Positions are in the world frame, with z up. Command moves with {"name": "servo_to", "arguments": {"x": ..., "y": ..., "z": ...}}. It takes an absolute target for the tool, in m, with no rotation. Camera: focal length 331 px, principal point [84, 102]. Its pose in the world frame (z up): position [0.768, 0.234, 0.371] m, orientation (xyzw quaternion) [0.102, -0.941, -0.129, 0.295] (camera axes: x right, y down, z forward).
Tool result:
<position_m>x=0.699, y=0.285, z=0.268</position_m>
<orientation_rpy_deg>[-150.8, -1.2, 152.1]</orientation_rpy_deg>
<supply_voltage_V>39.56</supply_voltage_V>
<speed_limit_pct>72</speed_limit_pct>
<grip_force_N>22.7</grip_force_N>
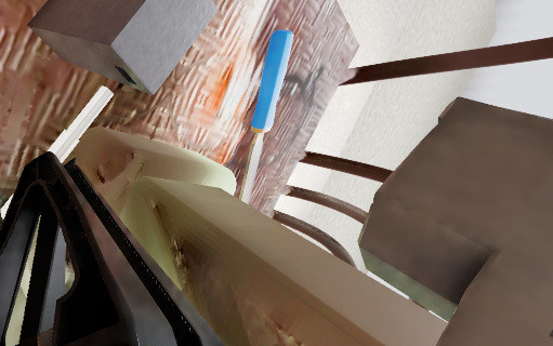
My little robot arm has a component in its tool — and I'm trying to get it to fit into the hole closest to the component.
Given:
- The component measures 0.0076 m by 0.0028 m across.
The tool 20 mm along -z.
{"name": "servo_to", "arguments": {"x": 0.699, "y": 0.285, "z": 0.248}}

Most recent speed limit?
72%
